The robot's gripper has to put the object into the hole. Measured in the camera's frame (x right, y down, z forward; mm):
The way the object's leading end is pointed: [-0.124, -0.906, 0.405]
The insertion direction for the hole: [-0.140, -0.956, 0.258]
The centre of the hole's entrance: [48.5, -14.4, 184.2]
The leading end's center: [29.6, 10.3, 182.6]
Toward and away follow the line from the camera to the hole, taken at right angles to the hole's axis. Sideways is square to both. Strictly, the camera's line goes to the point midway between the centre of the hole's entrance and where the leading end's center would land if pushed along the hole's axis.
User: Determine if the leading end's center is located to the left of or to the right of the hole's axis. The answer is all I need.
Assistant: Left
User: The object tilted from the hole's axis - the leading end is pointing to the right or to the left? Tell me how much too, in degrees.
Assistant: 1 degree left
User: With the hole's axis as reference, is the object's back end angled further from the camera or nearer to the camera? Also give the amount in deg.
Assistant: 9 degrees nearer
